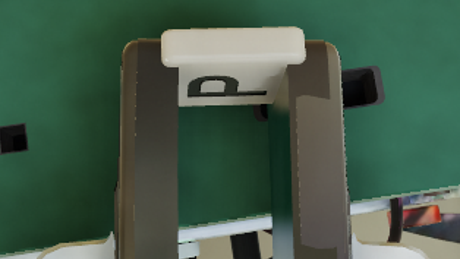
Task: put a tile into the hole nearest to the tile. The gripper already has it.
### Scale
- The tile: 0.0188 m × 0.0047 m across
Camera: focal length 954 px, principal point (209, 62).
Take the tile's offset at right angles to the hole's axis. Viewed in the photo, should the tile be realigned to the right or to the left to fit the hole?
Right
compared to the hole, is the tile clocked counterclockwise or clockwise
clockwise
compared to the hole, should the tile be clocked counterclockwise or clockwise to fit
counterclockwise
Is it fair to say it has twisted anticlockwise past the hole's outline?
No
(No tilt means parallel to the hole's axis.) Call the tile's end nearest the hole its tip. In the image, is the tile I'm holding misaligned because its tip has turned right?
No
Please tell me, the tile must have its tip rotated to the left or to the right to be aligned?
To the right.
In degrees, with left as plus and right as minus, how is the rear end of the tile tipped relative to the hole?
-3°
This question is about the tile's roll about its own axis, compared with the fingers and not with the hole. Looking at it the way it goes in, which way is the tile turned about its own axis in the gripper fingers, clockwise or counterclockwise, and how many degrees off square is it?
2° counterclockwise
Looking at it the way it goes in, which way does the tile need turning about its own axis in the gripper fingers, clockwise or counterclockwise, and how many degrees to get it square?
2° clockwise
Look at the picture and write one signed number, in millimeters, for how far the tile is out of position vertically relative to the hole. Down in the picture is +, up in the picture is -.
+3.2 mm
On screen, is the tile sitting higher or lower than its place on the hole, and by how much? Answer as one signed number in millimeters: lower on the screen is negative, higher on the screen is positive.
-3.2 mm
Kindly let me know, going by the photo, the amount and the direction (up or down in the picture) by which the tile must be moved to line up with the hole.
Up, 3.2 mm
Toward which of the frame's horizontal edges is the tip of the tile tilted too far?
Toward the bottom edge
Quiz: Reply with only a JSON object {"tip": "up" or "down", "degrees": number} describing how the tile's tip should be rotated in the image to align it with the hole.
{"tip": "up", "degrees": 10}
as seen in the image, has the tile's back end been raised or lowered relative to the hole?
it's been raised.
